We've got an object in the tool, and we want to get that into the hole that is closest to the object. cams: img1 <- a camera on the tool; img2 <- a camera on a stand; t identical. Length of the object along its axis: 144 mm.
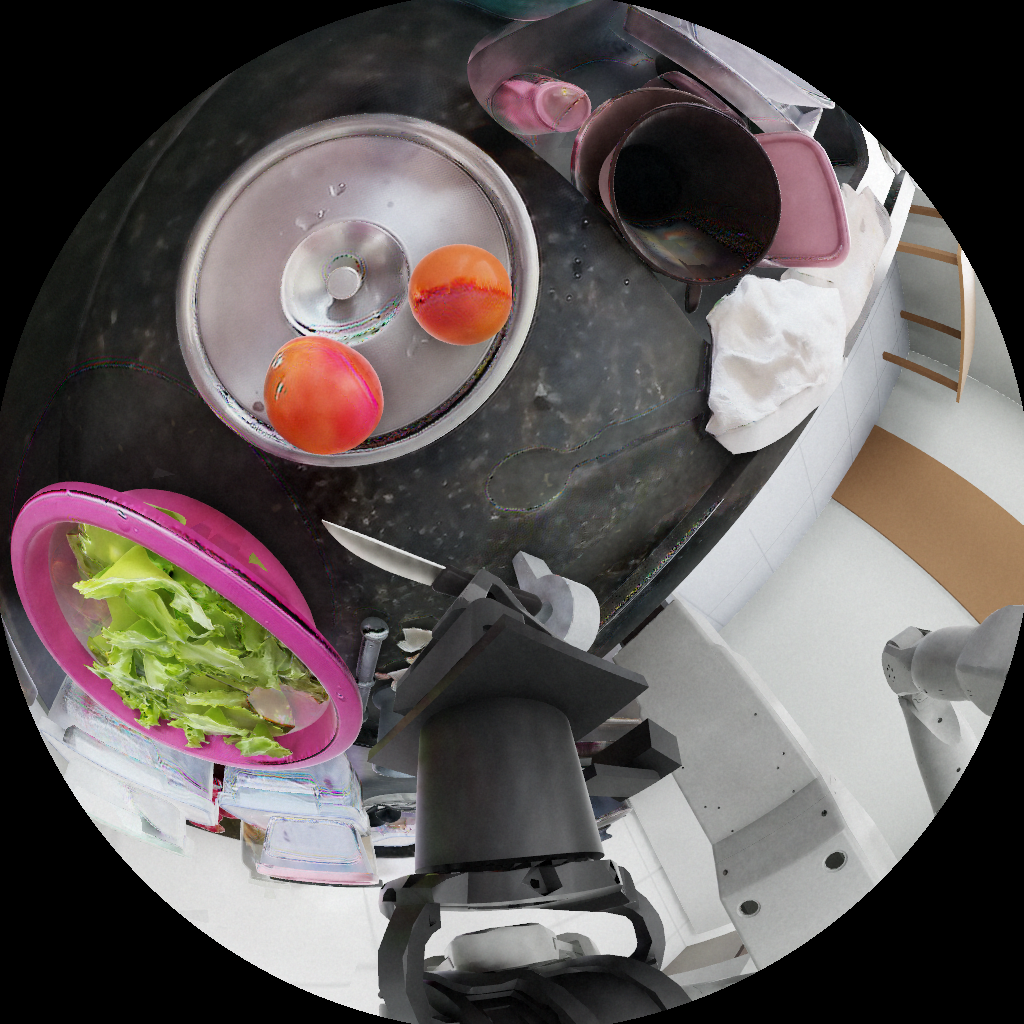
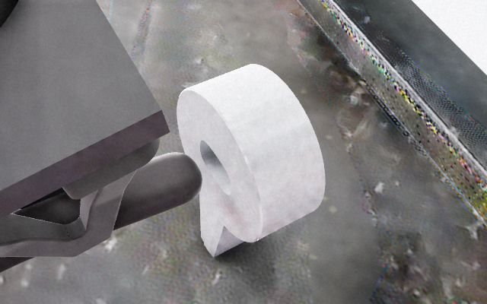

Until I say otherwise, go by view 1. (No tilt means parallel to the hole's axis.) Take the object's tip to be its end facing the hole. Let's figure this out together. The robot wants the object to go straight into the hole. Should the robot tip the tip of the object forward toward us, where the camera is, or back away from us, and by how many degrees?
Forward toward us, 4 degrees.
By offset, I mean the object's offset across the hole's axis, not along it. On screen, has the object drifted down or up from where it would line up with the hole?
Up
